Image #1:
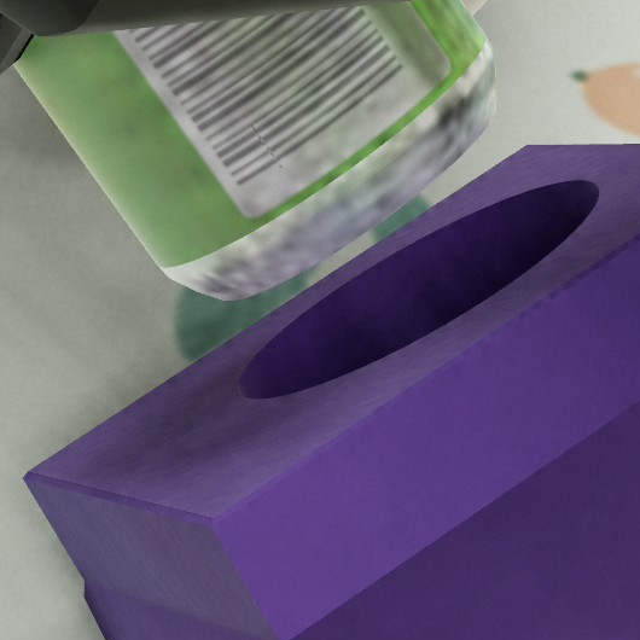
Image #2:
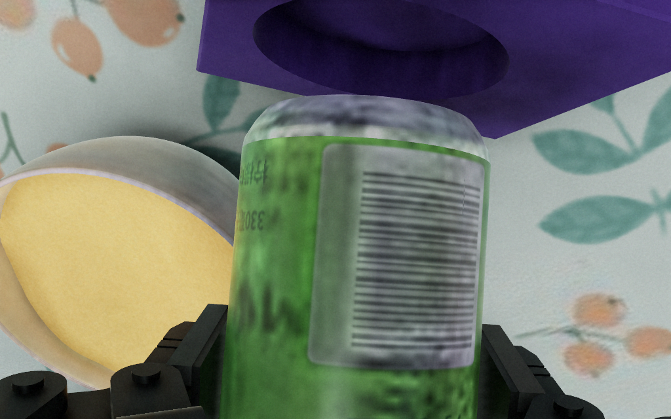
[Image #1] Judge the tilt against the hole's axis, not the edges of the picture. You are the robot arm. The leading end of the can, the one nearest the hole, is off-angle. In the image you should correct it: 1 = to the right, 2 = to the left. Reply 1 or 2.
2
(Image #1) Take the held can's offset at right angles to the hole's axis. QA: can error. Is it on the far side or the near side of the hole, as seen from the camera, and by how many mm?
Far side, 2.5 mm
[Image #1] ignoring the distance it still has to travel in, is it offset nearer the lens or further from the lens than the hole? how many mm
further from the lens, 2.5 mm
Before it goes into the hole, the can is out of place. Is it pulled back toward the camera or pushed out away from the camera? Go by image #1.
Pushed out
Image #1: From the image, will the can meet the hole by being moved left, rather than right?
No
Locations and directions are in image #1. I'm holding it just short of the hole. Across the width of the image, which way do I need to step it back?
To the right.
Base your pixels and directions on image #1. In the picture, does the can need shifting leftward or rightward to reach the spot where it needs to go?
It needs shifting rightward.
